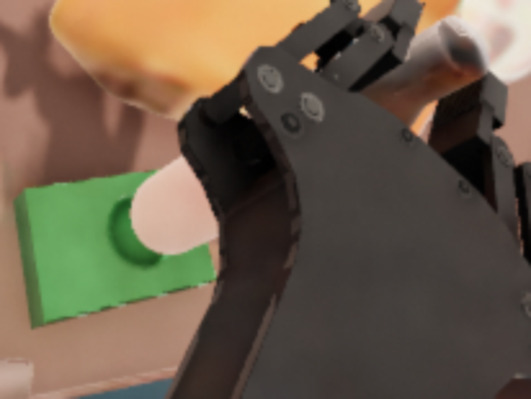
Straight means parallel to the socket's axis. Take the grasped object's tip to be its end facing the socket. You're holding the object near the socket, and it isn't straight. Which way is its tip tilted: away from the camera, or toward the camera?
toward
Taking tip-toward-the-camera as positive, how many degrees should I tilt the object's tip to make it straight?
-5 degrees
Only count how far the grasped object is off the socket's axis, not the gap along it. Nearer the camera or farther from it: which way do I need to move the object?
Farther from it.
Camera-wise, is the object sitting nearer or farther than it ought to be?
nearer
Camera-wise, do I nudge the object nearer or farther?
farther
